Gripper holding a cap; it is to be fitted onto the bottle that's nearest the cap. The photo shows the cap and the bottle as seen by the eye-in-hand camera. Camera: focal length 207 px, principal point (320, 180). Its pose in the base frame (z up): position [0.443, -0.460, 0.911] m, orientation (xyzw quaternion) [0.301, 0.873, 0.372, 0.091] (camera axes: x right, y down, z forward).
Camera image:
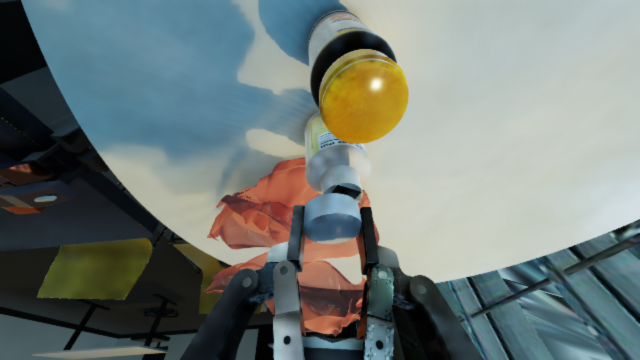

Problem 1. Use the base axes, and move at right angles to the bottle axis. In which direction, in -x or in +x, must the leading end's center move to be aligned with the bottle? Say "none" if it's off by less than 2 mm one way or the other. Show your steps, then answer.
Move right ≈ 10.2 mm, along [-0.89, 0.46, 0.00]
Move away from the camera ≈ 2.1 mm, along [0.46, 0.89, 0.00]
x: 10.2 × -0.89 + 2.1 × 0.46 = -8.1 mm
=> -x

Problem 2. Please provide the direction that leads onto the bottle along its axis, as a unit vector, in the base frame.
[0.00, 0.00, -1.00]

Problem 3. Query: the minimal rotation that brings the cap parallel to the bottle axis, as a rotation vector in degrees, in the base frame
[1, -1, 0]
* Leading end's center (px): (331, 211)
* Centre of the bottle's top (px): (342, 197)
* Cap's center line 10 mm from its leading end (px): (332, 223)
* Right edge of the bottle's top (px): (363, 193)
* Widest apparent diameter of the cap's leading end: 55 px
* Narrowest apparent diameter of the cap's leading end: 32 px
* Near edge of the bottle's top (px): (341, 183)
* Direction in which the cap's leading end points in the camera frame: [-0.06, -0.72, 0.69]
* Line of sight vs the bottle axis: 51°
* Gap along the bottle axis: 12.8 mm
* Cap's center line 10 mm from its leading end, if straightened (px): (332, 223)
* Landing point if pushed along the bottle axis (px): (329, 197)
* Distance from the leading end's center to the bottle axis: 10.4 mm
